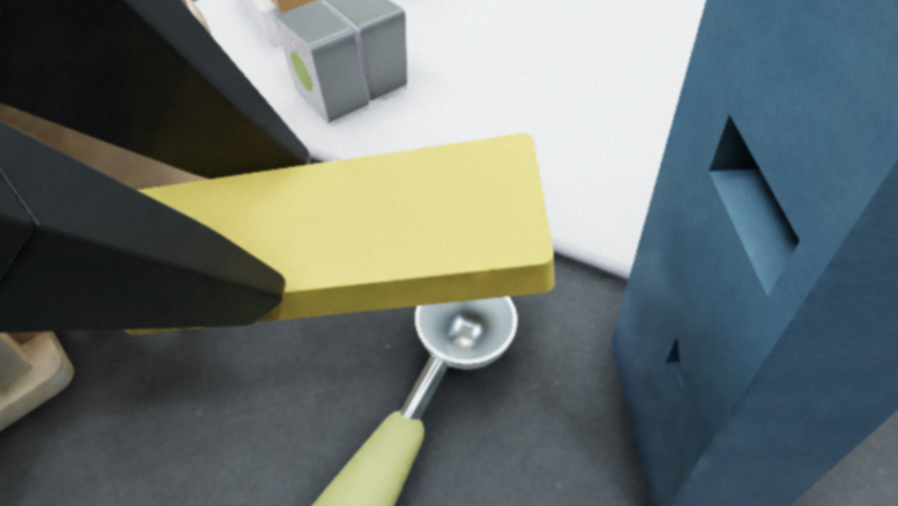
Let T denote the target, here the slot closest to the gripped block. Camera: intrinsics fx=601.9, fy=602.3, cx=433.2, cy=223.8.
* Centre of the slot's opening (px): (747, 200)
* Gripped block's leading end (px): (545, 209)
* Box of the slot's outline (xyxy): [708, 114, 799, 296]
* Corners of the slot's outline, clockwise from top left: (729, 114), (799, 240), (767, 296), (708, 171)
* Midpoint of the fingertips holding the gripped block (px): (283, 232)
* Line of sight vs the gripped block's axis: 87.8°
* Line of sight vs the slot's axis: 65.0°
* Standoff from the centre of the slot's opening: 0.032 m
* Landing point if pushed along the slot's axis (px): (747, 198)
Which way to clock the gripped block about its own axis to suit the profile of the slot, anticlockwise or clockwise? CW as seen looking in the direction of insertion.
Anticlockwise
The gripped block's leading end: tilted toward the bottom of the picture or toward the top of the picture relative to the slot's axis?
Up
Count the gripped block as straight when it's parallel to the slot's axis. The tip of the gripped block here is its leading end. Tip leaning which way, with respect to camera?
Toward the camera.
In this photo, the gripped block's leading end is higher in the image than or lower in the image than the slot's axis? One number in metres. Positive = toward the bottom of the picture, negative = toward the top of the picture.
0.000
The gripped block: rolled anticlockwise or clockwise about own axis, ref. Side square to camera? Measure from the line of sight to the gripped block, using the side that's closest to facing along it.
Anticlockwise
